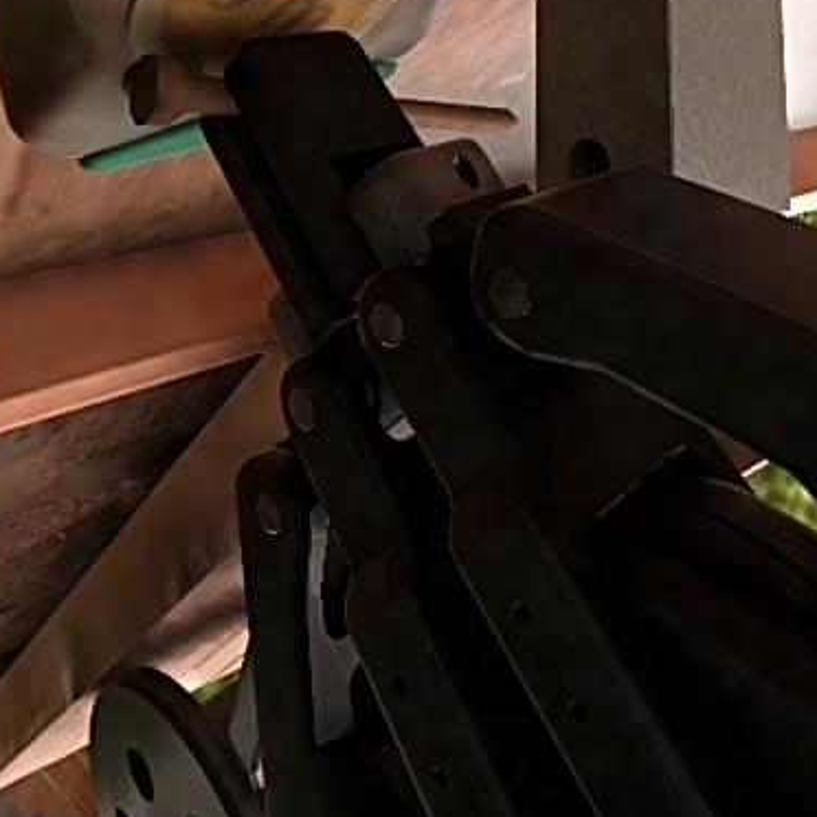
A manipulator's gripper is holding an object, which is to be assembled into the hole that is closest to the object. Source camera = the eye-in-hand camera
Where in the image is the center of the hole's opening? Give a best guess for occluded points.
[588, 163]

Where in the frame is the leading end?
[522, 122]

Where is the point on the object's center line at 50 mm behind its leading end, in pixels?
[278, 101]

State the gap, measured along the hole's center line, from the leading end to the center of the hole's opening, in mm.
19.1 mm

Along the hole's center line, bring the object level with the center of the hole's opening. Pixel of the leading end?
[578, 128]

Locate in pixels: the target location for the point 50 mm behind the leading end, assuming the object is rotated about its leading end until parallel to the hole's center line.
[318, 102]

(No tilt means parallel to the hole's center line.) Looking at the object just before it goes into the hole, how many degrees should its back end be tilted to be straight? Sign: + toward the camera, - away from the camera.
+11°

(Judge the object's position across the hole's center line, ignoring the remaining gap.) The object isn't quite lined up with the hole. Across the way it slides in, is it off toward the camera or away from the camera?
away

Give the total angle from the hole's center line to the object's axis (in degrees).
11°
